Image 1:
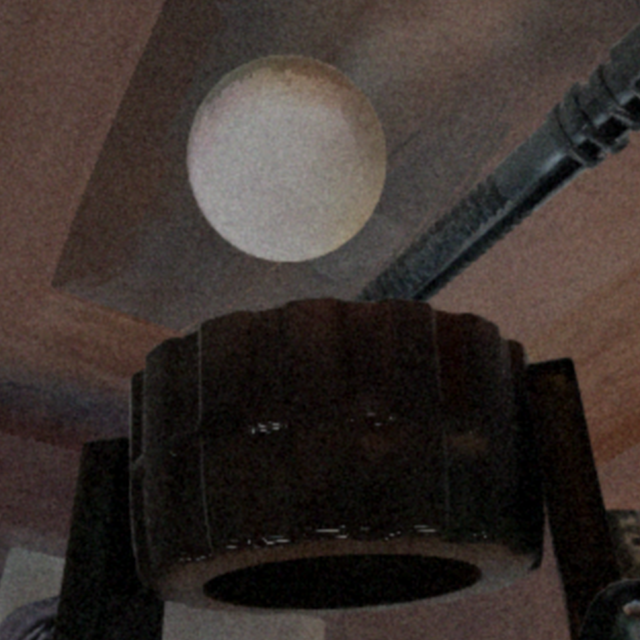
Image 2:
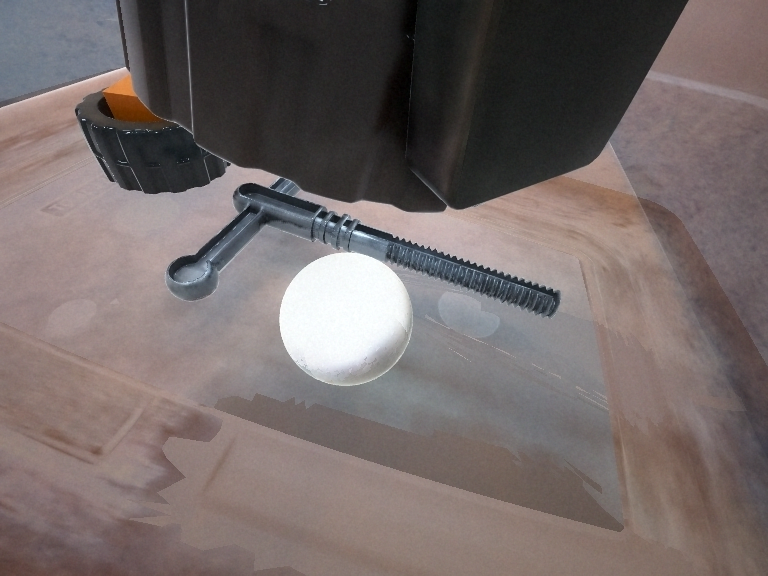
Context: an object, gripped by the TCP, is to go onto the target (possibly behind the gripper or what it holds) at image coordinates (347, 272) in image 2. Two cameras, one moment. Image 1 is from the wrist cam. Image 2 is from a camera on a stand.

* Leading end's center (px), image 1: [330, 384]
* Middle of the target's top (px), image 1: [289, 231]
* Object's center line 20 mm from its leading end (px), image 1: [337, 508]
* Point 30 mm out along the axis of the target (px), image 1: [293, 367]
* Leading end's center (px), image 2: [341, 116]
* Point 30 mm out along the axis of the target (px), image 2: [347, 151]
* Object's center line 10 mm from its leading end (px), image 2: [355, 51]
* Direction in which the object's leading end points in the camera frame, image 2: [-0.31, 0.69, 0.65]
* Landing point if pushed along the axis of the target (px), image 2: [343, 256]
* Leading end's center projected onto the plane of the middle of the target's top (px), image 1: [321, 229]

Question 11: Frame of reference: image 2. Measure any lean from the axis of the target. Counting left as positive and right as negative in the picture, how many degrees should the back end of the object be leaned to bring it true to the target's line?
14°

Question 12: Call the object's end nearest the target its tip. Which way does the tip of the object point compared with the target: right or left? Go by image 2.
Left

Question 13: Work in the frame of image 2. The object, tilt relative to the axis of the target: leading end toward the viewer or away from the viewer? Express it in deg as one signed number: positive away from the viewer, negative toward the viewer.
-3

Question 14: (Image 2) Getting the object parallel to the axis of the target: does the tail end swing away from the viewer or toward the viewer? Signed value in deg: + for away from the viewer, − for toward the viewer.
-3

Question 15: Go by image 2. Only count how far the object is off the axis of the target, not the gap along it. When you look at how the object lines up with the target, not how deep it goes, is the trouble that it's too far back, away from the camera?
Yes

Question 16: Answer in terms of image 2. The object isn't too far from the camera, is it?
Yes, it is.

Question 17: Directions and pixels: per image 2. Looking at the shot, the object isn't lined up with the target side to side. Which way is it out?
Left

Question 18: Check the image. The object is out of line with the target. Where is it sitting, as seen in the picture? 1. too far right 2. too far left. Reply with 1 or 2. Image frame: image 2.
2

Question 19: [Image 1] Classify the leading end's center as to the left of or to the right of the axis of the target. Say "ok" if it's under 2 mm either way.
Right
